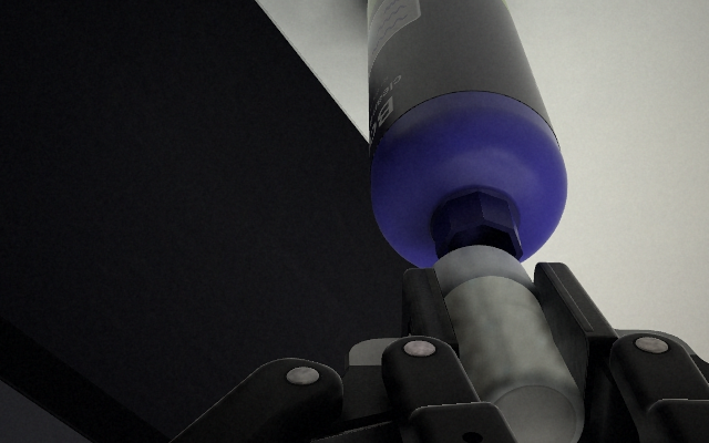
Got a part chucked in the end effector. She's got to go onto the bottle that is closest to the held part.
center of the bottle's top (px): [479, 253]
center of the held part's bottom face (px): [474, 297]
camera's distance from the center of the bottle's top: 18.8 cm
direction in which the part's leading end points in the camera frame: [-0.03, -0.32, 0.95]
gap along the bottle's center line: 10.5 mm
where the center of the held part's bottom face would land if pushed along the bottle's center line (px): [469, 266]
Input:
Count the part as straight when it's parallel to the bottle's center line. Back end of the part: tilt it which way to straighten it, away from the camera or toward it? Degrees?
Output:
Away from the camera, 18°
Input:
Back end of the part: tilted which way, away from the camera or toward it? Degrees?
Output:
Toward the camera, 18°
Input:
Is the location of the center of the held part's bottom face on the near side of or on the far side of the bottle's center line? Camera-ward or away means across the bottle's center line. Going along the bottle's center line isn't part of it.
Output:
far side
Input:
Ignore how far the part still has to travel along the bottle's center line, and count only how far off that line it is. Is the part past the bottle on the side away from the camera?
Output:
Yes
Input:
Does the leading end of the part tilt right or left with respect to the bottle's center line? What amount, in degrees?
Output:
left, 6°
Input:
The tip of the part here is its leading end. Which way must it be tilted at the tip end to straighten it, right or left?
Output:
right
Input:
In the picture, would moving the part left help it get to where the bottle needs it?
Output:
No
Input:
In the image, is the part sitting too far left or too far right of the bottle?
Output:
Left
